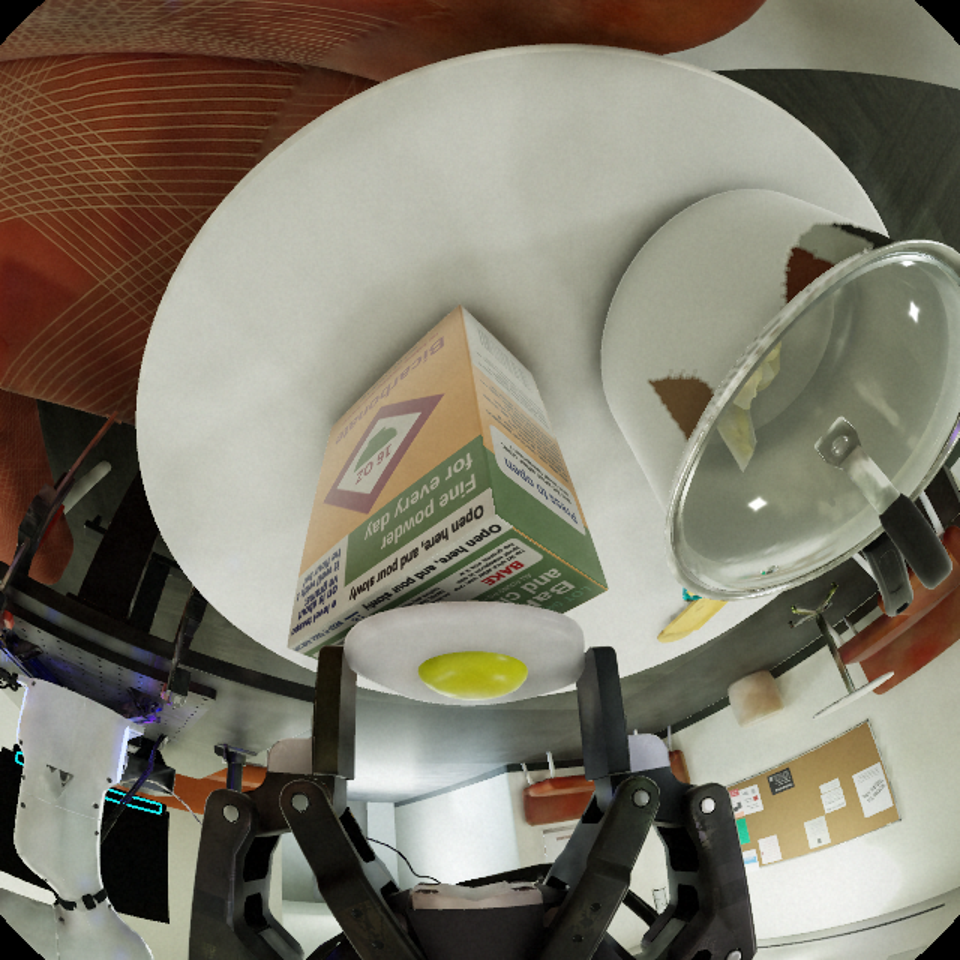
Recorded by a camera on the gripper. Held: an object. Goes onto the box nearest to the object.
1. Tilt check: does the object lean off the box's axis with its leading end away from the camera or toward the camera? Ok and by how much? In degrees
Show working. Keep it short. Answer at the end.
Leading end at (471, 658)
10 mm back along its center line: (472, 689)
If it were straight, that would be at (475, 689)
The difference has a component of 0.1 px toward the camera
At about 1.17 px/mm, that's 0.1 / 1.17 = 0.1 mm
Its tail end leans asin(0.1 / 10) = 1° that way, so its leading end points away from the camera
Final answer: 1° away
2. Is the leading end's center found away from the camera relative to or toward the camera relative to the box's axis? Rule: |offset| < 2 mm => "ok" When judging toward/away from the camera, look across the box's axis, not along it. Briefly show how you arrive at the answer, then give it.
Leading end at (471, 658), box at (434, 629)
Gap along the axis ≈ 8.0 mm
Pushed straight on, it lands at (469, 634)
Its miss has a component of 7.1 px away from the camera
Scale that way ≈ 1.52 px/mm
Offset = 7.1 / 1.52 = 4.7 mm
Final answer: Away
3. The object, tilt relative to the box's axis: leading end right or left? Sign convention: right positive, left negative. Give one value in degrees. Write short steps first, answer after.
Leading end at (471, 658)
10 mm back along its center line: (472, 689)
If it were straight, that would be at (475, 689)
The difference has a component of 2.6 px left
At about 3.58 px/mm, that's 2.6 / 3.58 = 0.7 mm
Its tail end leans asin(0.7 / 10) = 4° that way, so its leading end points right
Final answer: 4
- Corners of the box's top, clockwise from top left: (283, 649), (497, 512), (610, 591), (401, 689)
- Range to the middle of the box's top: 13.2 cm
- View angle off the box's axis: 62°
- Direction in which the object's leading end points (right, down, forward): [-0.03, -0.68, 0.73]
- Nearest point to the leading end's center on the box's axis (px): (435, 654)
